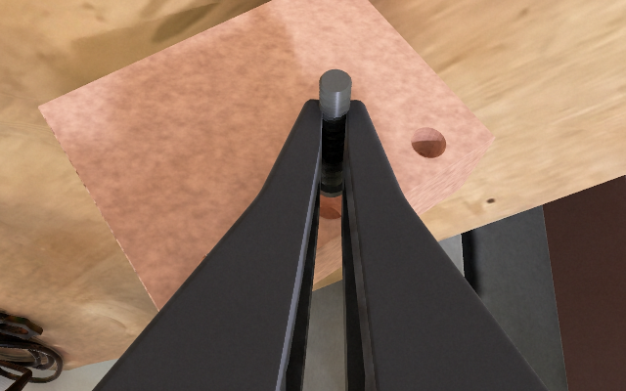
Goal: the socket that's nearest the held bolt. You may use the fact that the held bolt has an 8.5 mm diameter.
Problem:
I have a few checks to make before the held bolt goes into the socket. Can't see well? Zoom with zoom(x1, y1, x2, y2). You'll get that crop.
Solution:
zoom(230, 100, 420, 290)
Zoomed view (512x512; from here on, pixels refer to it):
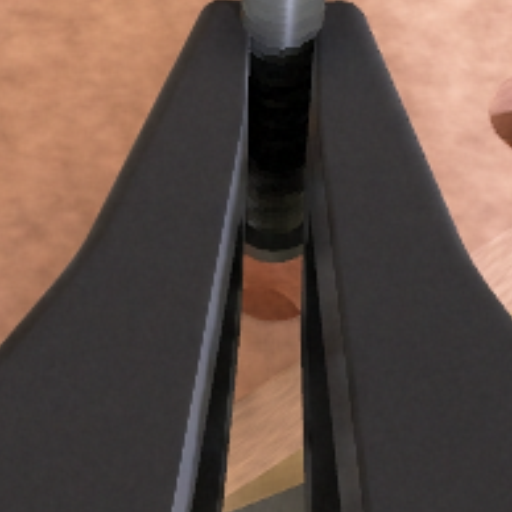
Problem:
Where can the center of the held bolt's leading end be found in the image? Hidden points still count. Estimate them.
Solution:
(273, 227)
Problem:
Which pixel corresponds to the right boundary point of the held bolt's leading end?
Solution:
(320, 237)
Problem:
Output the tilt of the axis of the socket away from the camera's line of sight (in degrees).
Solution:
26
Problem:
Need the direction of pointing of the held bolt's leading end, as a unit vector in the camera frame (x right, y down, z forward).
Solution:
[0.01, 0.43, 0.90]
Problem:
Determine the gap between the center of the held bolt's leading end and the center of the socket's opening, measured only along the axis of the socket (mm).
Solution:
16.9
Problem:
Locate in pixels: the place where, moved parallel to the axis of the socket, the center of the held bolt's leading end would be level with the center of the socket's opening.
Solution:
(255, 305)
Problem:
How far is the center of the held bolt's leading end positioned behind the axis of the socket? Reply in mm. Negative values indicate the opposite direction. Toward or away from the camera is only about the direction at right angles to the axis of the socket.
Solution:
-3.8
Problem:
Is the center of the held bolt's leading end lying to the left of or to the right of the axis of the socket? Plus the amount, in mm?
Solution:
0.9 mm left
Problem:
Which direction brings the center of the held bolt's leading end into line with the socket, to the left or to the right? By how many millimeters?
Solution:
0.9 mm right
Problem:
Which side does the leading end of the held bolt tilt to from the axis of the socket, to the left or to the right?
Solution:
Right
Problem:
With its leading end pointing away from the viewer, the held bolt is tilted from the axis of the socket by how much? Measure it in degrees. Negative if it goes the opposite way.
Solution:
2
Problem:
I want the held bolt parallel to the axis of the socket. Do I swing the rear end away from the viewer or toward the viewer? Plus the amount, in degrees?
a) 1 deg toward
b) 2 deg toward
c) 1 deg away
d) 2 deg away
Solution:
d
